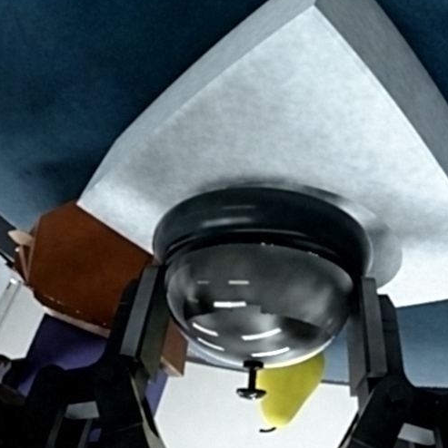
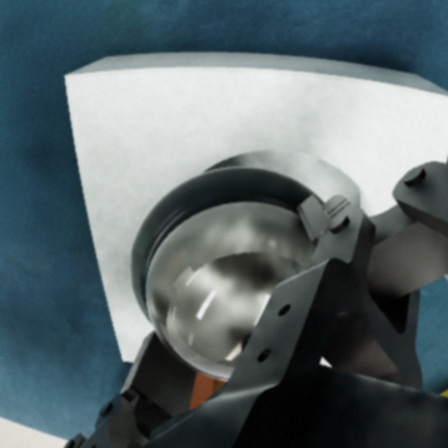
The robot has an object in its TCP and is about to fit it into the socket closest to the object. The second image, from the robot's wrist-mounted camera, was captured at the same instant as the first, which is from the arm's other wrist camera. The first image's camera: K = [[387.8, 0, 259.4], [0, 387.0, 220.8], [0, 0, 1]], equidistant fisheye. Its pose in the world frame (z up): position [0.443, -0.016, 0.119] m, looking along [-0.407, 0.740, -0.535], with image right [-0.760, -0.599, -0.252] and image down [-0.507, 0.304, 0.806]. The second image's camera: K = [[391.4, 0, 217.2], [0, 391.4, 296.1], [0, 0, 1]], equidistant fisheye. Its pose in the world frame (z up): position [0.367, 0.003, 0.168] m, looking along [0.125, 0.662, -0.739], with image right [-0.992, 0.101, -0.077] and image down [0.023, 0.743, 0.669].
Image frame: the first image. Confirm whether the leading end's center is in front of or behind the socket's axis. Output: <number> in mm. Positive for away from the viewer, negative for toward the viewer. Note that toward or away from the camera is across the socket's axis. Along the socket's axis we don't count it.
-4.7
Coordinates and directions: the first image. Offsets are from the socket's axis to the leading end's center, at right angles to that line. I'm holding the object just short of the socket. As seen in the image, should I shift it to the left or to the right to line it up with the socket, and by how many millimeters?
To the right, 12.2 mm
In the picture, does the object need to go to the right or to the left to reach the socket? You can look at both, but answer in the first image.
It needs to go to the right.
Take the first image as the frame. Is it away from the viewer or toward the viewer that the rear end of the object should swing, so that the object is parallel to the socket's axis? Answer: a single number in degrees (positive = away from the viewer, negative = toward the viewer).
1.8
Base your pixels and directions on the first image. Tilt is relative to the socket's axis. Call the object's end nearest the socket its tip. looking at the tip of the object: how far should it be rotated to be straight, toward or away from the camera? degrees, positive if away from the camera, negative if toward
-1.8°
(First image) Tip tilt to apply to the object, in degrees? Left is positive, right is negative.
-10.5°
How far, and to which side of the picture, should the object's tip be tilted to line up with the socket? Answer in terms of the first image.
10.5° to the right
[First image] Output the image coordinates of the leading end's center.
(261, 255)
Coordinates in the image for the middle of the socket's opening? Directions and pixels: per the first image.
(295, 251)
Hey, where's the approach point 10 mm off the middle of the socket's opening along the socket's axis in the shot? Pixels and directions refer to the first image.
(290, 273)
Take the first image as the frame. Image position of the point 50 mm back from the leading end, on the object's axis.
(251, 389)
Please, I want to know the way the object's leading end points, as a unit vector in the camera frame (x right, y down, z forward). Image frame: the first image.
[0.07, -0.82, 0.57]
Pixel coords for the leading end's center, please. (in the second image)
(239, 271)
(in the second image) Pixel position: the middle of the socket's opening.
(272, 252)
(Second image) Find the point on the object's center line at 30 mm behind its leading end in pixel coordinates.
(248, 320)
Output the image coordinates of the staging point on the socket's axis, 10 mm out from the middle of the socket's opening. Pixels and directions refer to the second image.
(273, 268)
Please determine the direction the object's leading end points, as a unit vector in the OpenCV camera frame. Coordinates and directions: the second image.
[-0.04, -0.56, 0.83]
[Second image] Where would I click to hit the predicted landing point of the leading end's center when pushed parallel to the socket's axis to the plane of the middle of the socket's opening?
(240, 259)
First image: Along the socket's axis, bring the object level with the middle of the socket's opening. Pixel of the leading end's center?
(266, 238)
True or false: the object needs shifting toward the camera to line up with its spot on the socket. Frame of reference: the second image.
True
